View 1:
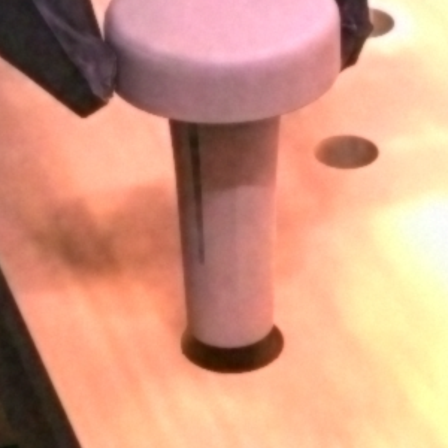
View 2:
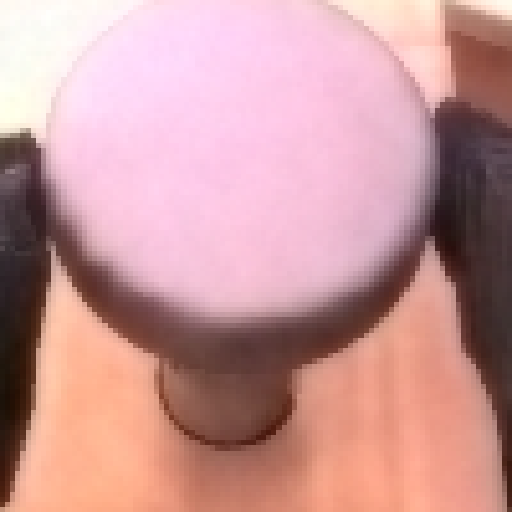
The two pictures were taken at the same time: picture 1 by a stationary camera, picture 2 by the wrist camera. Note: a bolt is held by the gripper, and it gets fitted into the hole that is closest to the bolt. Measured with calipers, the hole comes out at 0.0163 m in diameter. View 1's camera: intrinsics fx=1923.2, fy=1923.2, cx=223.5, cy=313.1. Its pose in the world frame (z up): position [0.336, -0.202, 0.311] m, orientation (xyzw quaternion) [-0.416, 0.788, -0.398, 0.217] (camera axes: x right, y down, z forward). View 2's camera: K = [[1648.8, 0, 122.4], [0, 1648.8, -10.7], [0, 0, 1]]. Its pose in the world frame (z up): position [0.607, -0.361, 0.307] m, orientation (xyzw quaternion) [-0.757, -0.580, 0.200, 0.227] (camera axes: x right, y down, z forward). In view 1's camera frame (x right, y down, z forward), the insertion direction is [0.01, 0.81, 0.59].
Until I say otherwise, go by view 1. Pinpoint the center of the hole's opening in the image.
(232, 341)
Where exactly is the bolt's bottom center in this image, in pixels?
(230, 323)
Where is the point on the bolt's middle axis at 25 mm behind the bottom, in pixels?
(226, 189)
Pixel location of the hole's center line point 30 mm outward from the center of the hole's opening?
(230, 181)
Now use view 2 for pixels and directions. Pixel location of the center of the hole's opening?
(227, 377)
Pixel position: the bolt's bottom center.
(225, 383)
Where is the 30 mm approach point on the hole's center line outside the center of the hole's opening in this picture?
(231, 261)
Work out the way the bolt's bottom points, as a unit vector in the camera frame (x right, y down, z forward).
[0.03, 0.56, 0.82]
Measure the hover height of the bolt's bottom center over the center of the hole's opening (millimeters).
2.3
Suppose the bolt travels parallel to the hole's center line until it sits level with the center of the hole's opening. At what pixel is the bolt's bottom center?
(225, 391)
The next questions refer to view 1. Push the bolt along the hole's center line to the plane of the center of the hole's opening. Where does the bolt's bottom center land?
(230, 335)
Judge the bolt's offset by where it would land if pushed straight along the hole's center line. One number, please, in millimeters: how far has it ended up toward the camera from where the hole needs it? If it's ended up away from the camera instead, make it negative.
-1.7 mm
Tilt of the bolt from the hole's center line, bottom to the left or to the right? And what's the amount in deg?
1° right
